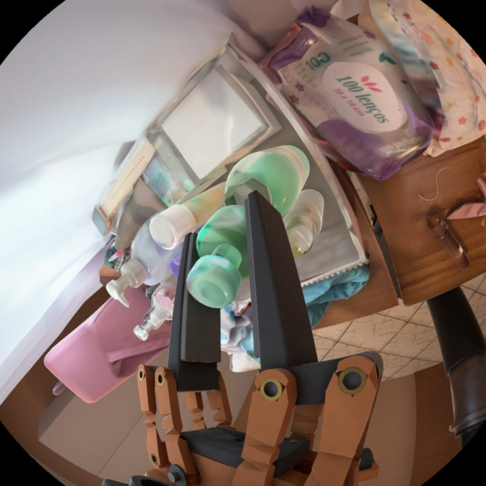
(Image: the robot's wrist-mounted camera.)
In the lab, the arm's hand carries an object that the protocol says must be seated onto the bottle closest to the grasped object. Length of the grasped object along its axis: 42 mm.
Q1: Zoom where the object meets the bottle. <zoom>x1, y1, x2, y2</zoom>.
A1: <zoom>160, 140, 320, 300</zoom>
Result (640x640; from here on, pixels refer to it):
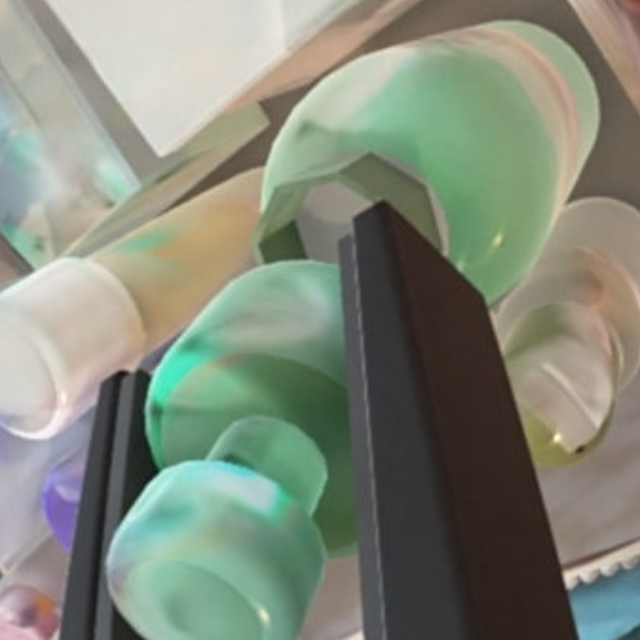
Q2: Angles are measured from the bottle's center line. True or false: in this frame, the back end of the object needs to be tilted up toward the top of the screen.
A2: True
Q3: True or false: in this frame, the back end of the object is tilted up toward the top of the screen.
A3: False
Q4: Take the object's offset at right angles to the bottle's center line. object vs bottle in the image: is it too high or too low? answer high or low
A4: low
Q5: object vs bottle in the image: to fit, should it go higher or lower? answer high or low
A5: high
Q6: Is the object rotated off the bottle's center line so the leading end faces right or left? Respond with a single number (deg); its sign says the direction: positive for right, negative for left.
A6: -7
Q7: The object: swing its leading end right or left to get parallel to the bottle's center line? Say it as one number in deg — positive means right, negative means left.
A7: 7
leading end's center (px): (316, 379)
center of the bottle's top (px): (331, 258)
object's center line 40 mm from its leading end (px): (199, 599)
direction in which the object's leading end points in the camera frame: [0.26, -0.54, 0.80]
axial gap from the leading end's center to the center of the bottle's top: 25.0 mm
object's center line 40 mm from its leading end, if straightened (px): (149, 572)
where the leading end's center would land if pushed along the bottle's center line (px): (380, 306)
